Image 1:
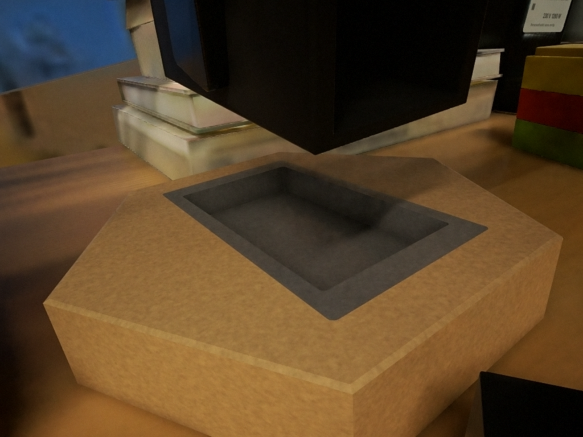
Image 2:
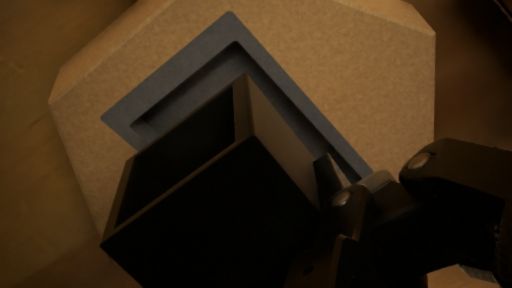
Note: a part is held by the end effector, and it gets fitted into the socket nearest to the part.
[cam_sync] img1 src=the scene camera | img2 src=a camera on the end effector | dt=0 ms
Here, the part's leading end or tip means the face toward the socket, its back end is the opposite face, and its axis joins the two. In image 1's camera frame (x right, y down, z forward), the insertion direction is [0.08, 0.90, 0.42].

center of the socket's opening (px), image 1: (296, 207)
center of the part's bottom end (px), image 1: (290, 88)
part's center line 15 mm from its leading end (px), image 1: (286, 28)
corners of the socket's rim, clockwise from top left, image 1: (181, 196), (283, 166), (451, 224), (322, 292)
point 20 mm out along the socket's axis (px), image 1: (291, 150)
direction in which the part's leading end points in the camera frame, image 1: [0.05, 0.83, 0.55]
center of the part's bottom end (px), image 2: (267, 213)
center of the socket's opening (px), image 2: (258, 160)
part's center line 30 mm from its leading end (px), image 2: (276, 272)
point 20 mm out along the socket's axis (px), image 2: (264, 193)
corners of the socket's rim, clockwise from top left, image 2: (127, 125), (235, 39), (373, 191), (275, 254)
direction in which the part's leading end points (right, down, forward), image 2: [-0.07, -0.42, 0.90]
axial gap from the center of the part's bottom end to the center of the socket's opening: 39.9 mm
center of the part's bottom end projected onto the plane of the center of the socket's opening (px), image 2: (254, 142)
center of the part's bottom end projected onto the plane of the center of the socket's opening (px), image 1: (300, 217)
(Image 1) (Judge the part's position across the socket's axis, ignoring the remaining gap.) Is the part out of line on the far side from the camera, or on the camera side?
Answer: On the camera side, 8.1 mm.
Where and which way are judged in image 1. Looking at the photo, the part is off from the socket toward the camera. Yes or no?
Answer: Yes
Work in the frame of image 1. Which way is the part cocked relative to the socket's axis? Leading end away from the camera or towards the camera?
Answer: away
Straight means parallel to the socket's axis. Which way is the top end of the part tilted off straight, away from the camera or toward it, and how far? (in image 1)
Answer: Toward the camera, 8.6 degrees
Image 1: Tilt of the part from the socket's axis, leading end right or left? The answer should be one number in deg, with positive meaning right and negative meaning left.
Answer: -1.3
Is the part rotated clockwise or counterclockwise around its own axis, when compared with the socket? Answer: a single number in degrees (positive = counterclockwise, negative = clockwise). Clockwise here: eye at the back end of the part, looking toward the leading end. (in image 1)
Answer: -2.7
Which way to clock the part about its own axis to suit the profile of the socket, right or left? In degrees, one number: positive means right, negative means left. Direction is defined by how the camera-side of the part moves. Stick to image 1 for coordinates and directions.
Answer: 2.7
